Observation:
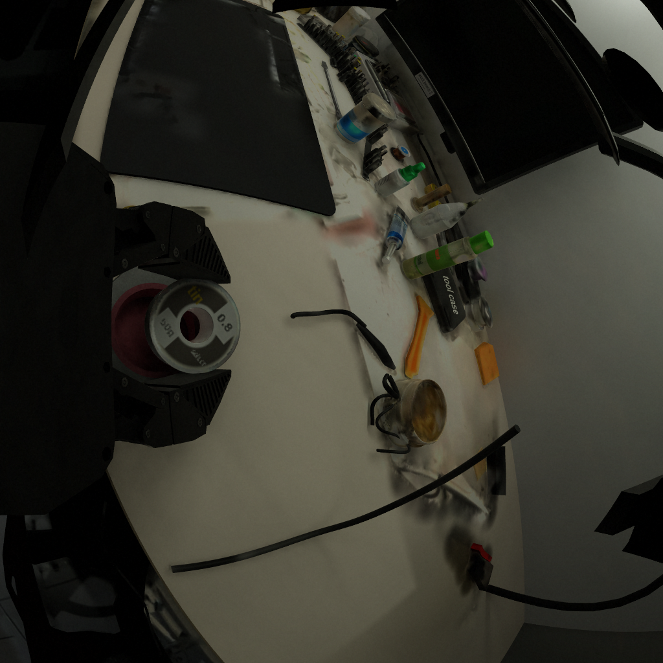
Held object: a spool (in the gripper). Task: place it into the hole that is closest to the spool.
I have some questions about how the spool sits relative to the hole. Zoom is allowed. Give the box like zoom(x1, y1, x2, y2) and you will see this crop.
zoom(70, 180, 320, 430)
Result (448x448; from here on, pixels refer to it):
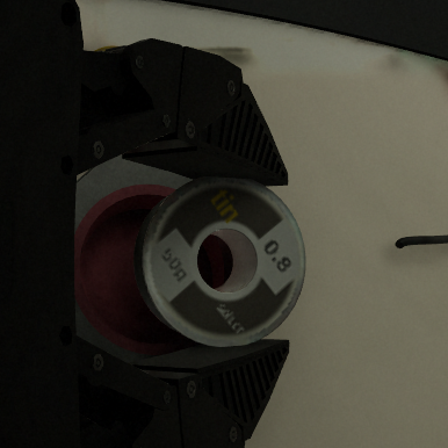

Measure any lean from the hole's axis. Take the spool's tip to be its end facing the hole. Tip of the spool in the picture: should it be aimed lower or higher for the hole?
lower

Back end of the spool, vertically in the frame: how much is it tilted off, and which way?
13.9°, down
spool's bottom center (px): (206, 261)
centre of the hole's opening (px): (153, 267)
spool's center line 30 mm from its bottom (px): (227, 262)
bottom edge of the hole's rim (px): (144, 344)
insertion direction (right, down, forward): [-0.63, 0.22, 0.75]
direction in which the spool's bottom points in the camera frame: [-0.63, -0.02, 0.78]
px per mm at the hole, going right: 2.5
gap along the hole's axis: 10 mm
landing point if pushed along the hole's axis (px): (200, 268)
